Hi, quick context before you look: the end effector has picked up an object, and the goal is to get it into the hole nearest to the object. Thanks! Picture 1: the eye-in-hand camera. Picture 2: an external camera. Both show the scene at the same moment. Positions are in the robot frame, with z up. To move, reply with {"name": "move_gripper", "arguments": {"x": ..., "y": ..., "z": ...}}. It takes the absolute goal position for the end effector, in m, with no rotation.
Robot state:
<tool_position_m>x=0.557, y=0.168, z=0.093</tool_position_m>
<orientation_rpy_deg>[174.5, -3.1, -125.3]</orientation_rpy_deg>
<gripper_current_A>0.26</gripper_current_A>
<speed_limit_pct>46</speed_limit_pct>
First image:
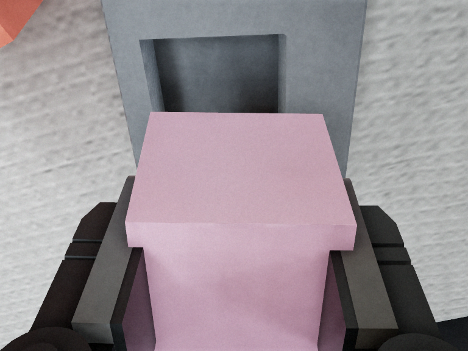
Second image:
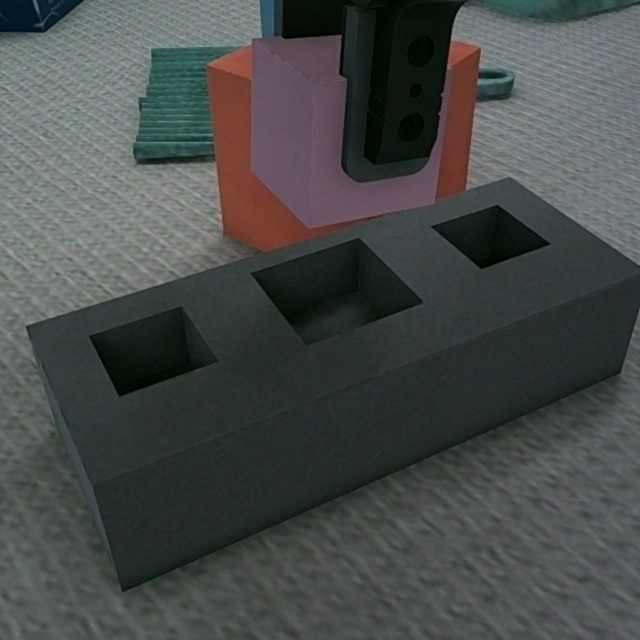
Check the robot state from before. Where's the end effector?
x=0.557, y=0.168, z=0.093
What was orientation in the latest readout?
[174.5, -3.1, -125.3]
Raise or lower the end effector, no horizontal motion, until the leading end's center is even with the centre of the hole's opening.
{"name": "move_gripper", "arguments": {"x": 0.557, "y": 0.168, "z": 0.058}}
